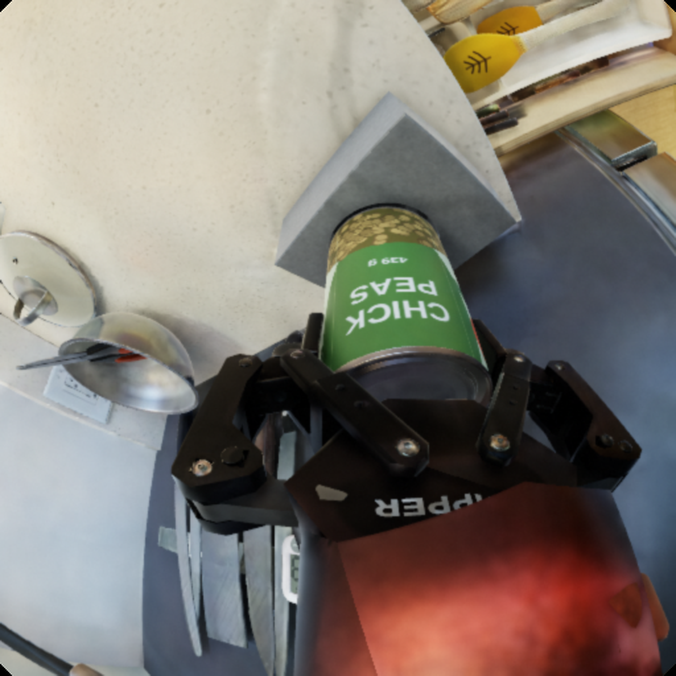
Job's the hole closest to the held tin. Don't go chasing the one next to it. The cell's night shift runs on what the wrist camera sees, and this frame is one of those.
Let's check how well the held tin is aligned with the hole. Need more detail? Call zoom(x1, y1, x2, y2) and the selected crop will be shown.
zoom(280, 90, 620, 430)
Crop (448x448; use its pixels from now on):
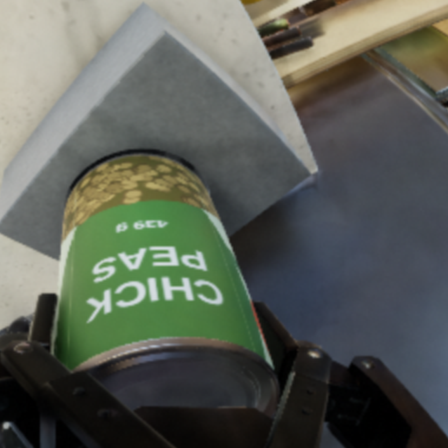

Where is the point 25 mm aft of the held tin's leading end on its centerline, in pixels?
x=143, y=250

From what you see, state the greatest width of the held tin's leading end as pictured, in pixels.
148 px

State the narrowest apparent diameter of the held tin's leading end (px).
122 px

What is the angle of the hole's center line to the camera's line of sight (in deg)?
41°

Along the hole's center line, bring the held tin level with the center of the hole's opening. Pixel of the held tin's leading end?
x=137, y=211

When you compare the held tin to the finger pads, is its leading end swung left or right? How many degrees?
Right, 1°

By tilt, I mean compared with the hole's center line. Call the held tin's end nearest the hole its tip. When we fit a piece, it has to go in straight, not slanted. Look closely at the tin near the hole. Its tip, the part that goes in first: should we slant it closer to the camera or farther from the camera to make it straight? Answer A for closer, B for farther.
A

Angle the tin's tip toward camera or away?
toward

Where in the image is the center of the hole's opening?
x=138, y=211

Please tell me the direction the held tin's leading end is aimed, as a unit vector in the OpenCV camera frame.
[0.02, -0.74, 0.67]

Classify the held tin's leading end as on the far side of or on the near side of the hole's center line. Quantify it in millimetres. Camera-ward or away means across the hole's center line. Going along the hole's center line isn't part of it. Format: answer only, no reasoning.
Near side, 0.3 mm

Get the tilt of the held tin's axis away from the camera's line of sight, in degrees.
34°

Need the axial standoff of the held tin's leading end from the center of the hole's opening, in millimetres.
7.3 mm

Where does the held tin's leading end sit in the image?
x=139, y=220

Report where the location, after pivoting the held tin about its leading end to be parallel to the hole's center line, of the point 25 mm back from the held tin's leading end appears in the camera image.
x=145, y=256

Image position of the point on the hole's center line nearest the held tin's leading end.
x=139, y=220

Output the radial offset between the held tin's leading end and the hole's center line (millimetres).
0.5 mm
